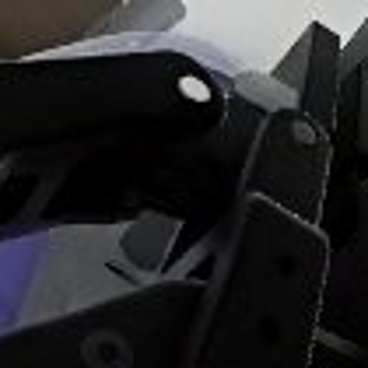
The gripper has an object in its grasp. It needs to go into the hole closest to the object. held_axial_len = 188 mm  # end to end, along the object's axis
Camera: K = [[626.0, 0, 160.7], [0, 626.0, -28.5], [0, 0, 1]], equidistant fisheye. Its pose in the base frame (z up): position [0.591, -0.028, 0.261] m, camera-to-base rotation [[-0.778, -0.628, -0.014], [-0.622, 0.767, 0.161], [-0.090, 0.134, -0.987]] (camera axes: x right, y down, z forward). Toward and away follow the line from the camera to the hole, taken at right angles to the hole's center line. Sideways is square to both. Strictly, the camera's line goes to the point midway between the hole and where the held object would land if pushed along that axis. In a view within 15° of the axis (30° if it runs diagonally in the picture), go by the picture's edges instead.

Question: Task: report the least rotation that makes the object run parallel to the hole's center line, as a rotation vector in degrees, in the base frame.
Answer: [21, 0, -6]
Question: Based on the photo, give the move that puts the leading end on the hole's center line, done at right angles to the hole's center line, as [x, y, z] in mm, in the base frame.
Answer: [-1.5, 0.0, 4.0]
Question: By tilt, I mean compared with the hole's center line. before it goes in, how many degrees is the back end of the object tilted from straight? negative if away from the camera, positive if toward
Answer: +22°
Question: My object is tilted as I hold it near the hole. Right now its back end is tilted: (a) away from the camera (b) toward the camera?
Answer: b
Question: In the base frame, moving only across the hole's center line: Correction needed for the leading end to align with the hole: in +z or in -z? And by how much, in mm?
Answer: +z, 4.0 mm
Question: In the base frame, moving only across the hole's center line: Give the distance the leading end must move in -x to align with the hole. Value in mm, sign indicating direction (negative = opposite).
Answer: 1.5
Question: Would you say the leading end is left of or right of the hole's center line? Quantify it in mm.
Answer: left, 2.8 mm
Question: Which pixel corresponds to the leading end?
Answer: [139, 266]
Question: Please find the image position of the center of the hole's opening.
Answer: [135, 282]
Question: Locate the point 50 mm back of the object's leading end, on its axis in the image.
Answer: [226, 182]
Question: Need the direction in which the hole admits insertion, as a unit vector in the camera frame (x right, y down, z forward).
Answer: [-0.62, 0.77, 0.16]
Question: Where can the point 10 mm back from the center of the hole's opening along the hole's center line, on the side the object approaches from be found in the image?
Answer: [155, 263]
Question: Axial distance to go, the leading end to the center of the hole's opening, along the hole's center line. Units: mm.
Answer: 3.4 mm
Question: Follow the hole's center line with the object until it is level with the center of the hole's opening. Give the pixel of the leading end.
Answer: [132, 272]
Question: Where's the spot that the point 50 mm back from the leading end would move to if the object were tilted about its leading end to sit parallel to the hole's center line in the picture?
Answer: [248, 155]
